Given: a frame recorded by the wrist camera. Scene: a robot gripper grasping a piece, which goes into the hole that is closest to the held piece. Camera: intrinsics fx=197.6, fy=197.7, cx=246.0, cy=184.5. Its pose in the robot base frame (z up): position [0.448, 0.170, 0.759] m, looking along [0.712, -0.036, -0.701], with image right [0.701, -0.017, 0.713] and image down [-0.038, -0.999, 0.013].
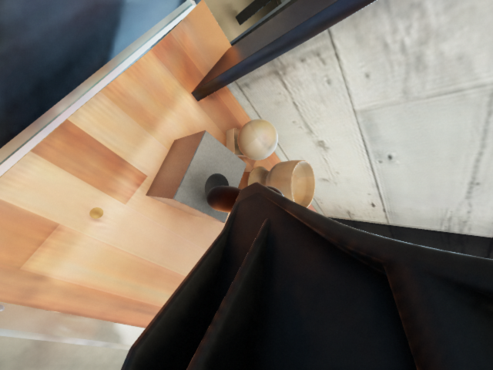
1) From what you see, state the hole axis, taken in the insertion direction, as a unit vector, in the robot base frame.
[0.00, 0.00, -1.00]

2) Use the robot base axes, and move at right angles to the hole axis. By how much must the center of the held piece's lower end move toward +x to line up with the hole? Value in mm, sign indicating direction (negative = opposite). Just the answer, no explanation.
4

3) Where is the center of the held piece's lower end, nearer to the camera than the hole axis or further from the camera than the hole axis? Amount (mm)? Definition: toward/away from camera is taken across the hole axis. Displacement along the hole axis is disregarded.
3 mm nearer

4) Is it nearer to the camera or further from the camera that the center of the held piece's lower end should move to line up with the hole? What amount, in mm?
3 mm further

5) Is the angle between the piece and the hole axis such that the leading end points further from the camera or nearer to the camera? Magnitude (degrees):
13 deg further

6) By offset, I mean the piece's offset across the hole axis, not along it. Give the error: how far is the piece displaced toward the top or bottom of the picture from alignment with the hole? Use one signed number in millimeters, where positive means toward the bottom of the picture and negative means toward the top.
+7 mm

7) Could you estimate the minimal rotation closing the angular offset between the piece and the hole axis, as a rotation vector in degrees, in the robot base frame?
[2, 13, 0]

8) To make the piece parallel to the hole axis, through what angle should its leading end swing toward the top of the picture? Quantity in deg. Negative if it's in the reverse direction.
0

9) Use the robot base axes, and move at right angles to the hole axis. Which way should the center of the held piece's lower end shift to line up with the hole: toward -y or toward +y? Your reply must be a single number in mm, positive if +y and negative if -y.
7

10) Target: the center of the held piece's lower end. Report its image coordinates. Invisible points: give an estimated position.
(216, 197)

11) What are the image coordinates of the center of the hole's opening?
(217, 188)

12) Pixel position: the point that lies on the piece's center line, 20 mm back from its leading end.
(228, 199)

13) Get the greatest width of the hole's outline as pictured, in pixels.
30

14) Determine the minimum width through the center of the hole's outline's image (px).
24

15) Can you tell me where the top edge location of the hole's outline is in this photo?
(218, 173)

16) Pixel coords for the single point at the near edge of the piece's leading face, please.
(206, 197)

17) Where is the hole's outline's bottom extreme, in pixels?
(216, 203)

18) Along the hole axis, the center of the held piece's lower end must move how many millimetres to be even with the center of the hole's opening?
4 mm

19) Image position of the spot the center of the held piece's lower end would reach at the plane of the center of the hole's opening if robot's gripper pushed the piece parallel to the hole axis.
(213, 197)

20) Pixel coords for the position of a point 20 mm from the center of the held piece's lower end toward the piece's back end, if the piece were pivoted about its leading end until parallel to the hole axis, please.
(233, 199)
